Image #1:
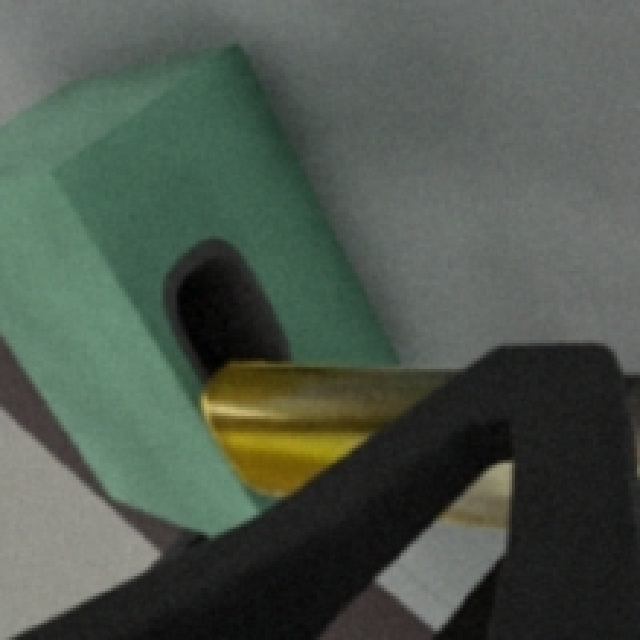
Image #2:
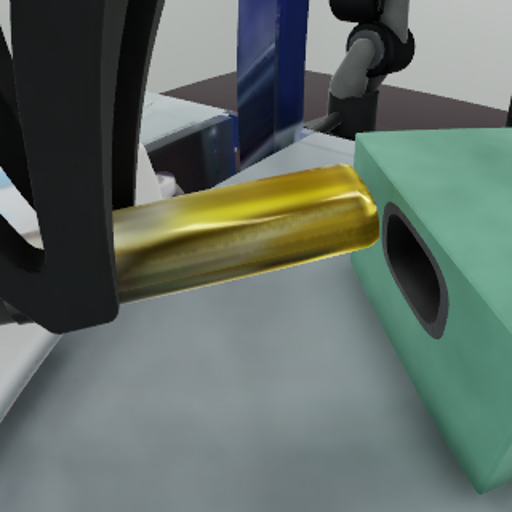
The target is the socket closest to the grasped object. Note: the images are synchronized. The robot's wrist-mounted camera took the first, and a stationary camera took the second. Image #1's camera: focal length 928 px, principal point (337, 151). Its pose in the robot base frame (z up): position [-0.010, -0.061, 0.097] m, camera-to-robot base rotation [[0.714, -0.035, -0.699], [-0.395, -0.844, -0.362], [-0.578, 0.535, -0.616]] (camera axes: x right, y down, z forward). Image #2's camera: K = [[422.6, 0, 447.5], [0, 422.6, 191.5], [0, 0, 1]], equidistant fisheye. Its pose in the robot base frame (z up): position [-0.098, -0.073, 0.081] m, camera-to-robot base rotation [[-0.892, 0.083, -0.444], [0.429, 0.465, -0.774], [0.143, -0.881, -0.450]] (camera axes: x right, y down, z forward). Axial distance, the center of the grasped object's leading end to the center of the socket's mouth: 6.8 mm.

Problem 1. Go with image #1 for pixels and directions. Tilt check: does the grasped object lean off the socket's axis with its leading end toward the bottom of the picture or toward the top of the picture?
down
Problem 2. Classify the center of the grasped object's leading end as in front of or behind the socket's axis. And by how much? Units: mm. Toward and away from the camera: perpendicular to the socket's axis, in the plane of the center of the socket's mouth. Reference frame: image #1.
0.6 mm in front
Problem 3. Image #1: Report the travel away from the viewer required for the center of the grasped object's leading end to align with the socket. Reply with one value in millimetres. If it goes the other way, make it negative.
+0.6
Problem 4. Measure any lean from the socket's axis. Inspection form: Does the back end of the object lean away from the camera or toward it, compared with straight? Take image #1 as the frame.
The back end leans 4° away from the camera.
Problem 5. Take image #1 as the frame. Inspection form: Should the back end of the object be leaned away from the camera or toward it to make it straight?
The back end should be leaned 4° toward the camera.
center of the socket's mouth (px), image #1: (231, 332)
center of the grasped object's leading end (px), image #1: (238, 427)
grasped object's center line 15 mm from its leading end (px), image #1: (312, 434)
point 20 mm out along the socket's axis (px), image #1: (318, 342)
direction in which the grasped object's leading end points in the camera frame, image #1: [-0.75, 0.13, 0.64]
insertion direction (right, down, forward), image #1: [-0.70, 0.06, 0.71]
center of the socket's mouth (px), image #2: (409, 266)
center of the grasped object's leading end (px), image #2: (364, 200)
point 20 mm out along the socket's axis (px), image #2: (307, 284)
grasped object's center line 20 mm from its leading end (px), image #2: (260, 222)
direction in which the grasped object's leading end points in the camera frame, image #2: [0.88, -0.20, 0.43]
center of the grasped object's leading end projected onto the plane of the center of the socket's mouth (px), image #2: (398, 196)
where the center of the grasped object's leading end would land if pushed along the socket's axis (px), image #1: (210, 420)
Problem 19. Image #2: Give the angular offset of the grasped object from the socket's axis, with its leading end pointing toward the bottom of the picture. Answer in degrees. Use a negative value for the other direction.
-5
